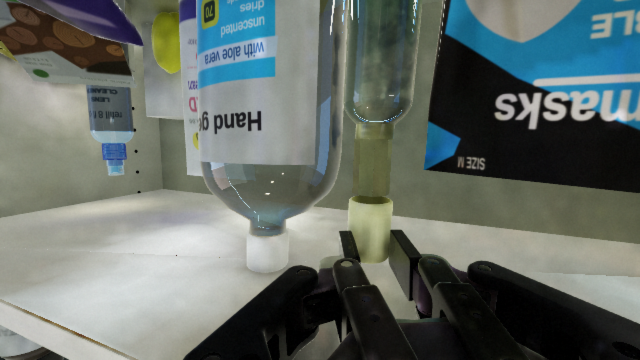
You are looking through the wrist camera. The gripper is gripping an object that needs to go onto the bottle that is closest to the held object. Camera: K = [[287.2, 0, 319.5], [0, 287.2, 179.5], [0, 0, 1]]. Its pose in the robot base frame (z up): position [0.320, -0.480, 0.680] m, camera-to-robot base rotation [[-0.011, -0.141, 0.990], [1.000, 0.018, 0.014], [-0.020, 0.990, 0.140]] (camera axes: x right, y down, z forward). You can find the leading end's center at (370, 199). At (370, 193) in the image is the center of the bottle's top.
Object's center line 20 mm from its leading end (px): (369, 232)
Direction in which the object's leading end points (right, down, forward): [0.01, -0.98, -0.18]
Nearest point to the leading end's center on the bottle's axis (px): (370, 199)
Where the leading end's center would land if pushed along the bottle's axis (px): (371, 193)
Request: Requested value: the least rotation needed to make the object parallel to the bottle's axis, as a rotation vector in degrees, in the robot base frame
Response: [1, -2, 0]
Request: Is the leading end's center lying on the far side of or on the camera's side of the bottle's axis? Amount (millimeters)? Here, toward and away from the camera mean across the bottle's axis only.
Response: Unclear from this view: somewhere between 3 mm to the camera's side and 11 mm to the far side. I'd look again from closer, or from another side.
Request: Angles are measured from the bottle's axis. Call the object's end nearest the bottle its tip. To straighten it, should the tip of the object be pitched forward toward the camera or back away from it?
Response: The tip should be pitched back away from the camera.
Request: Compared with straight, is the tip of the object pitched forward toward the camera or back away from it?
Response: The tip is pitched forward toward the camera.
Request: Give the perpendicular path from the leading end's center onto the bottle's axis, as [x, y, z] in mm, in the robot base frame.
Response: [0.2, -0.2, 0.0]
